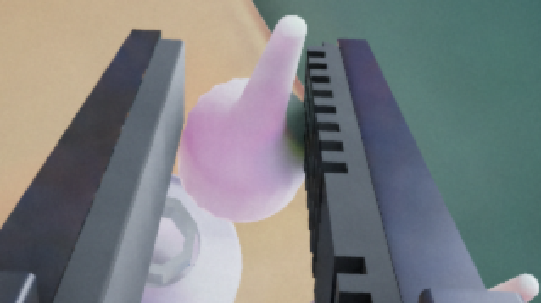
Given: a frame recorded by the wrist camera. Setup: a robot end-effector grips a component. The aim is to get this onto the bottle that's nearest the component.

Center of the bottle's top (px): (154, 232)
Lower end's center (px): (238, 165)
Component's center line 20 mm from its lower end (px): (262, 96)
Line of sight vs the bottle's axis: 17 degrees
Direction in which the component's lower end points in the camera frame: [-0.16, 0.44, 0.88]
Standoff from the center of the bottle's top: 17.7 mm
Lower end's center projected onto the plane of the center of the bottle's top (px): (224, 207)
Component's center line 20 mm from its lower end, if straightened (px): (260, 98)

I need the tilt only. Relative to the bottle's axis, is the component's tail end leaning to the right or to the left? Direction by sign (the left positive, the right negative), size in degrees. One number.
-1

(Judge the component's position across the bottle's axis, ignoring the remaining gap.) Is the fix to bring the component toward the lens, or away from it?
Toward the lens, 6.1 mm.

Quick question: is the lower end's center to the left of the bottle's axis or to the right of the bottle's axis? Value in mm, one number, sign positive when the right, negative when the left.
9.5

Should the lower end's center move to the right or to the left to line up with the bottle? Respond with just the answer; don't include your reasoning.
Left
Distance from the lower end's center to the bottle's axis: 11.3 mm
